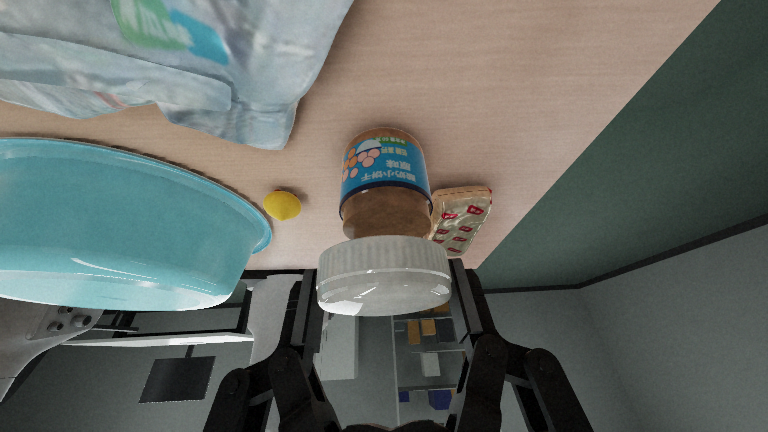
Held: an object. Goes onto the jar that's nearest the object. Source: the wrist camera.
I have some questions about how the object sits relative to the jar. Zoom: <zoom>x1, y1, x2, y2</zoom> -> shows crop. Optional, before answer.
<zoom>250, 120, 520, 390</zoom>
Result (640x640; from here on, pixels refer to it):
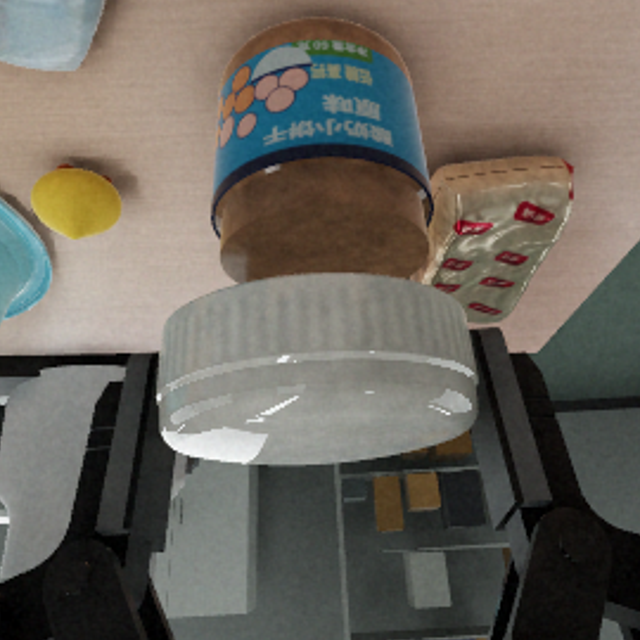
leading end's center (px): (314, 334)
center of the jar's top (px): (324, 260)
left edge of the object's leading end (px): (166, 343)
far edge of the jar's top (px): (326, 301)
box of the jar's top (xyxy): [220, 203, 429, 301]
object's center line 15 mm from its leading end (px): (318, 399)
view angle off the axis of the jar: 63°
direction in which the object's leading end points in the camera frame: [-0.06, -0.87, 0.49]
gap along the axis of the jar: 30.5 mm
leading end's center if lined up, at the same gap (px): (330, 361)

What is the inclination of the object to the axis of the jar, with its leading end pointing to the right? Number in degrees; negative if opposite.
-1

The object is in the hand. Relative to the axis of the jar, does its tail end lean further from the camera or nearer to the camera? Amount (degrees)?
1° further

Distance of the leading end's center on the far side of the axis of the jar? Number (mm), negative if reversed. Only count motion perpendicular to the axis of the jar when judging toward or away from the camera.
-21.9

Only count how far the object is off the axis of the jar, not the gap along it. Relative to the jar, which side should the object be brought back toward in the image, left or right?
Right

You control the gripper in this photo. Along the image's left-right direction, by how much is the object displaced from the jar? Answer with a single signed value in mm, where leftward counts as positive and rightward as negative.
+3.7 mm
